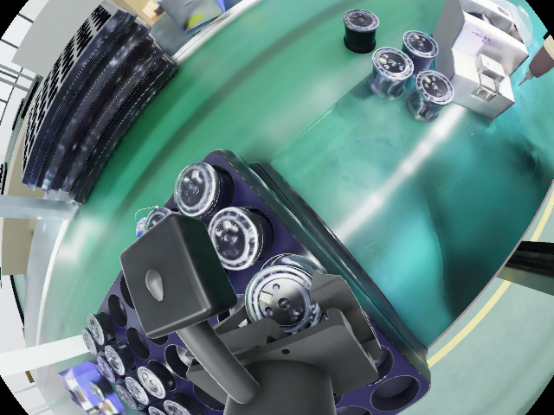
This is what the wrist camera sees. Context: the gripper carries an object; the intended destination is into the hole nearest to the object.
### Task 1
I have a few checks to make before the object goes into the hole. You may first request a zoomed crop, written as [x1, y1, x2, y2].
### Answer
[230, 210, 360, 340]
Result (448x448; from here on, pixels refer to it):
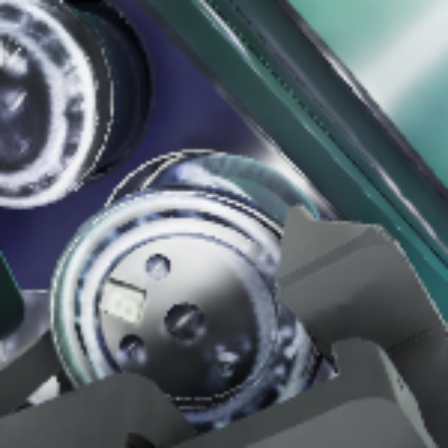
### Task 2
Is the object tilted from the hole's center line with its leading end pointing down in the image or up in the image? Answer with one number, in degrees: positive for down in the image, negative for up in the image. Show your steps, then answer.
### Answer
Leading end at (223, 256)
50 mm back along its center line: (198, 299)
If it were straight, that would be at (192, 301)
The difference has a component of 1.9 px up in the image
At about 3.34 px/mm, that's 1.9 / 3.34 = 0.6 mm
Its back end leans asin(0.6 / 50) = 1° that way, so its leading end points down in the image
So: 1
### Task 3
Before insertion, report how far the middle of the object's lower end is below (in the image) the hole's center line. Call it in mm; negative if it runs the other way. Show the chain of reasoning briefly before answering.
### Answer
Leading end at (223, 256), hole at (197, 254)
Gap along the axis ≈ 7.2 mm
Pushed straight in, it lands at (227, 250)
Its miss has a component of 5.6 px up in the image
Scale that way ≈ 2.72 px/mm
Offset = 5.6 / 2.72 = 2.1 mm
So: -2.1
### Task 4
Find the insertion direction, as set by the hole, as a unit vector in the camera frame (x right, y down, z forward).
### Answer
[0.25, 0.08, 0.96]
